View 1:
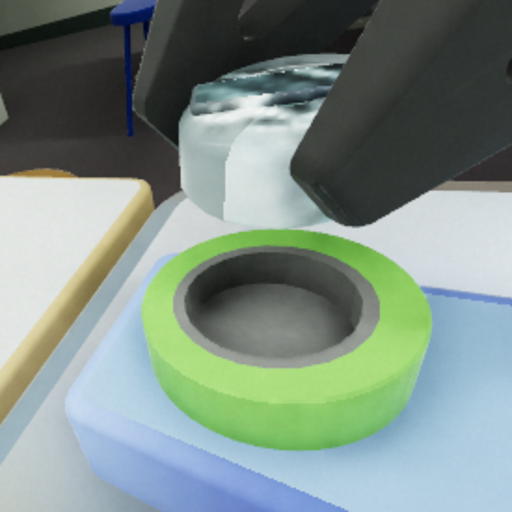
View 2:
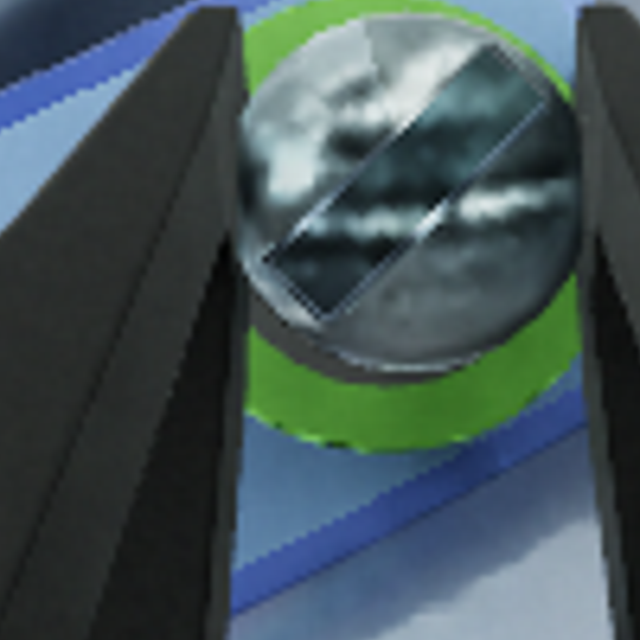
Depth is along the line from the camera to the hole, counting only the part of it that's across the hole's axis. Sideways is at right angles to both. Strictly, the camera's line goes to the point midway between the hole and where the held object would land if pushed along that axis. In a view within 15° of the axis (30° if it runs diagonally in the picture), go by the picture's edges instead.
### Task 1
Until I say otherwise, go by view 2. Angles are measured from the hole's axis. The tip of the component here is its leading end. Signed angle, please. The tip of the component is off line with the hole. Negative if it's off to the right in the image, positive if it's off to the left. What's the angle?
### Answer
-5°
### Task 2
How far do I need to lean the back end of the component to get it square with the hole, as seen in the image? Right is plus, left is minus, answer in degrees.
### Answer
5°
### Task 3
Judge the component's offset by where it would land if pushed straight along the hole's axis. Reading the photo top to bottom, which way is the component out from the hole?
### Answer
Toward the bottom
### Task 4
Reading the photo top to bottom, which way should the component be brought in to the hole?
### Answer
Toward the top
